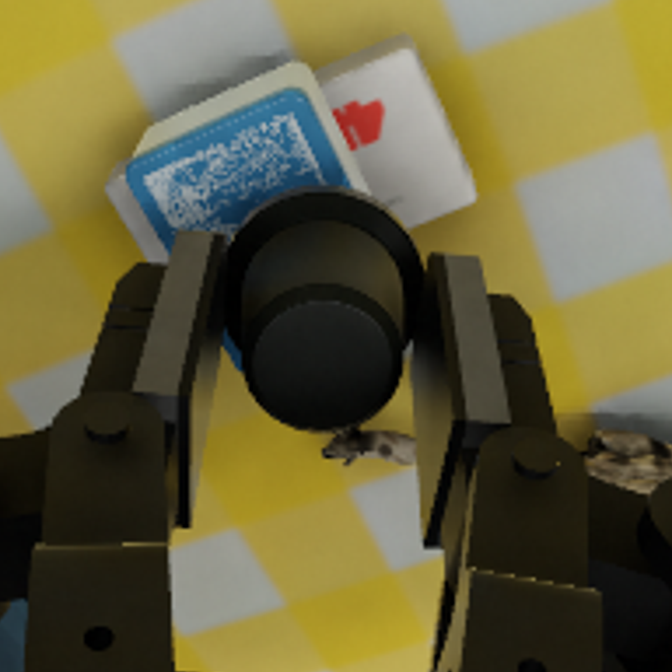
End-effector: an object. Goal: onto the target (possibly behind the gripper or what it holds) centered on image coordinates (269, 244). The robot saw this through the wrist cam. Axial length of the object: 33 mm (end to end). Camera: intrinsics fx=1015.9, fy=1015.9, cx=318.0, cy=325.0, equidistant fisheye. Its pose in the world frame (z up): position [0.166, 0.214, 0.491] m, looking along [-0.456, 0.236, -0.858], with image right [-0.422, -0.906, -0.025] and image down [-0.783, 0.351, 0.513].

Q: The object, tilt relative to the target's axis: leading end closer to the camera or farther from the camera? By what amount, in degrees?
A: Farther, 10°
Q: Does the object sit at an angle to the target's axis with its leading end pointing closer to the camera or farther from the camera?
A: Farther
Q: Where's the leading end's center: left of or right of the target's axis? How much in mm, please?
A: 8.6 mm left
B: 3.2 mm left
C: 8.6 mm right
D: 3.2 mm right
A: C
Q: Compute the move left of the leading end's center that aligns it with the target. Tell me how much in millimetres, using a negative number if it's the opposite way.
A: 8.6
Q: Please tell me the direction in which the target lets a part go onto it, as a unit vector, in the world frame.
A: [0.00, 0.00, -1.00]
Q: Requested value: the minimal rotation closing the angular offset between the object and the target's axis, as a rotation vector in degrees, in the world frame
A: [-5, -8, 0]
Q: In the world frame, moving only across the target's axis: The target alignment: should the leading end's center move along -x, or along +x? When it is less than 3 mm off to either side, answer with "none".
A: +x
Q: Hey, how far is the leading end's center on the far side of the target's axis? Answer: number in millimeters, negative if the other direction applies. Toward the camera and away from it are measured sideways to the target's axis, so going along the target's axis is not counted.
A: 3.0
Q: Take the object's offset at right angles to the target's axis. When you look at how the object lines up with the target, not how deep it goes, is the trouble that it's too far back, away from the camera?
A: Yes
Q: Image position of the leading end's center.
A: (321, 280)
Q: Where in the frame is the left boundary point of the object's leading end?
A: (220, 271)
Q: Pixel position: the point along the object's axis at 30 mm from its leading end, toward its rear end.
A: (322, 356)
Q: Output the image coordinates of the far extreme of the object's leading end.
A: (311, 372)
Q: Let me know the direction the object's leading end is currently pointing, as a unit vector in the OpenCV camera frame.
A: [0.00, -0.36, 0.93]
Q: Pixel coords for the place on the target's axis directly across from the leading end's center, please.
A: (267, 258)
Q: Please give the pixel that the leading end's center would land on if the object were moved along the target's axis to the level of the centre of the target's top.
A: (322, 266)
